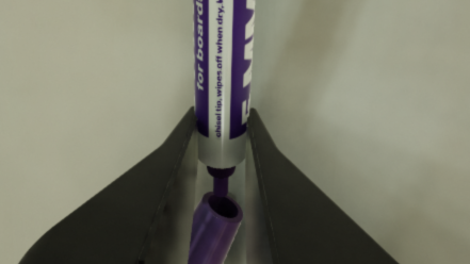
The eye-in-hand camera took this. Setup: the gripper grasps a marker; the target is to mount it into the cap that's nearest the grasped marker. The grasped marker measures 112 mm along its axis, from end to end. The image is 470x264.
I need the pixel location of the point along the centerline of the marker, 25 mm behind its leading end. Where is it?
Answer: (221, 136)
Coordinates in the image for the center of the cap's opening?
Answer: (223, 206)
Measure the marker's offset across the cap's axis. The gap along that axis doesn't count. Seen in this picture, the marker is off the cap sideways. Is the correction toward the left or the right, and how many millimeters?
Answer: Toward the right, 2.3 mm
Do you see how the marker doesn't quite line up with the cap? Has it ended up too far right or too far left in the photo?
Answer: It's ended up too far left.
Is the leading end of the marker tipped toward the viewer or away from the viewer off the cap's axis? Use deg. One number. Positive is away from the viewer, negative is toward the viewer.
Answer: 18
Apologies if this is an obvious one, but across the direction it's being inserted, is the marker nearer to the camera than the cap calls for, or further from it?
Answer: nearer
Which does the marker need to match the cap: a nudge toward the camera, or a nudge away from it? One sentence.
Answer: It needs a nudge away from the camera.
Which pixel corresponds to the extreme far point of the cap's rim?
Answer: (227, 198)
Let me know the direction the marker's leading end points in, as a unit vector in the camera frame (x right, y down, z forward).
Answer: [-0.02, 0.89, 0.45]
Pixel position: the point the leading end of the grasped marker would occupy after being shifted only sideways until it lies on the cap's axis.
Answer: (227, 197)
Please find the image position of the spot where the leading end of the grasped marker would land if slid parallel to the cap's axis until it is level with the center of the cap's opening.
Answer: (216, 204)
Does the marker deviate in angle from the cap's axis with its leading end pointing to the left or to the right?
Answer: right
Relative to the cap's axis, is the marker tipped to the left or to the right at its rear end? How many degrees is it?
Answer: 19° left
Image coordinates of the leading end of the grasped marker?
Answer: (220, 195)
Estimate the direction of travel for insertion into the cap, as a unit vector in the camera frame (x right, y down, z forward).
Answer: [-0.41, 0.88, 0.24]
